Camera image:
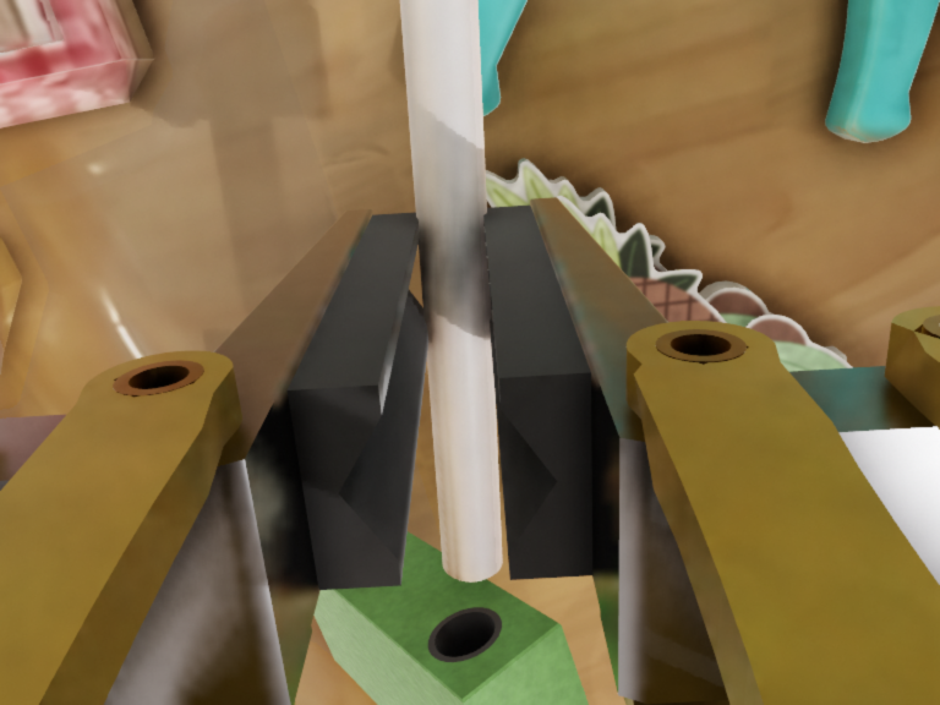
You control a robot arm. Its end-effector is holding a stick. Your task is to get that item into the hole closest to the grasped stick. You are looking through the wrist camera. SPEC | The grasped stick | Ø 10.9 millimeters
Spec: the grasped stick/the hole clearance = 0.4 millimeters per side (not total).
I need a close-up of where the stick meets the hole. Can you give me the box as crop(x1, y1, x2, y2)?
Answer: crop(280, 285, 700, 705)
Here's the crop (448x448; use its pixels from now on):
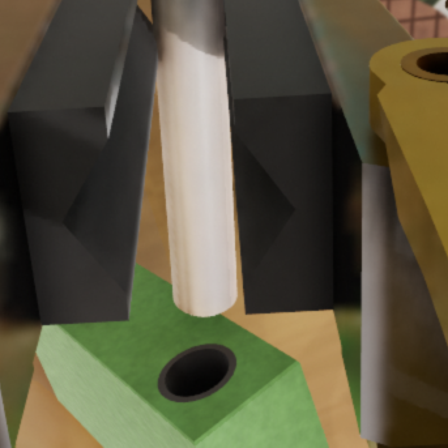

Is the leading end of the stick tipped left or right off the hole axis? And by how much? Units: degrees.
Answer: Left, 14°

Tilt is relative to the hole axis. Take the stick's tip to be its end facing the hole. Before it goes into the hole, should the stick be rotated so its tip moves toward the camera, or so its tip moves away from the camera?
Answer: It should be rotated so its tip moves toward the camera.

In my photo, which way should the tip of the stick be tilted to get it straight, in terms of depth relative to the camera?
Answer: Toward the camera

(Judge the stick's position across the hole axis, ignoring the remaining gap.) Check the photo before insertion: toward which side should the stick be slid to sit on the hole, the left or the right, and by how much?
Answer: The left, 5.9 mm

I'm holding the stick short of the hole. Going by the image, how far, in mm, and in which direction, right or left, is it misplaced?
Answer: 5.9 mm, right
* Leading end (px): (205, 299)
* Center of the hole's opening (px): (196, 371)
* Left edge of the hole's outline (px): (165, 385)
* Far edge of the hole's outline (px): (190, 352)
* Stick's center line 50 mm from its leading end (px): (188, 22)
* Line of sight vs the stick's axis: 54°
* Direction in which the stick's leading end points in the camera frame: [0.05, 0.93, 0.36]
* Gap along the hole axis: 11.6 mm
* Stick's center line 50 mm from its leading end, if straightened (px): (105, 34)
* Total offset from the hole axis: 6.2 mm
